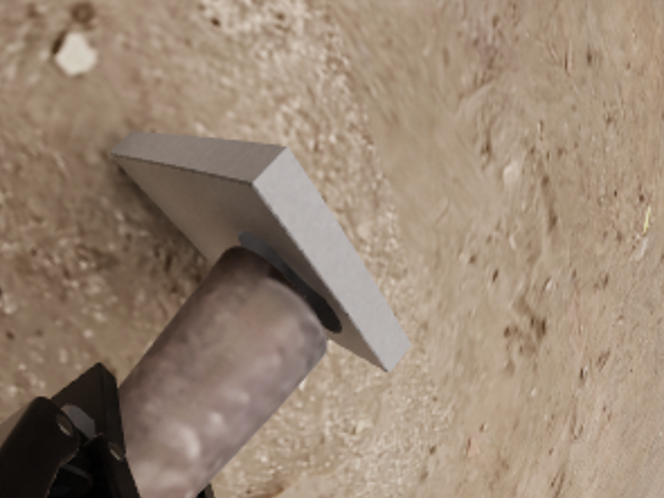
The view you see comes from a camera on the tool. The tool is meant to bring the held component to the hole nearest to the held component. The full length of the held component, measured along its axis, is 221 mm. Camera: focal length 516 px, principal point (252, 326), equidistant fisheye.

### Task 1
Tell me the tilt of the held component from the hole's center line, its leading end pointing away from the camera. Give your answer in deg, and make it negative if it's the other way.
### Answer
+12

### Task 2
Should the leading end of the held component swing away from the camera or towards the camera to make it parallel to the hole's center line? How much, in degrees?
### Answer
Towards, 12°

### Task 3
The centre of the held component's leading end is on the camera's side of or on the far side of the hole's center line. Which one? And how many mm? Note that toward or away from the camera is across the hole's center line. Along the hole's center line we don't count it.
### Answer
Unclear from this view: probably between 12.0 mm to the camera's side and 4.0 mm to the far side. A closer look or another angle would help.

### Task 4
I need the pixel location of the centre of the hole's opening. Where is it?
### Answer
(290, 284)

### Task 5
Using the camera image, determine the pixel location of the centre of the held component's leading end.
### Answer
(276, 303)

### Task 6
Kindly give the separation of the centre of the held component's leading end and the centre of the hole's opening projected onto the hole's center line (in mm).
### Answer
9.4 mm

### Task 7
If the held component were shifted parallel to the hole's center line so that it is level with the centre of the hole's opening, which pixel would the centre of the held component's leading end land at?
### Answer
(293, 283)

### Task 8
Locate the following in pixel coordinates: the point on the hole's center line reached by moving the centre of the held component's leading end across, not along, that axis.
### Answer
(273, 303)
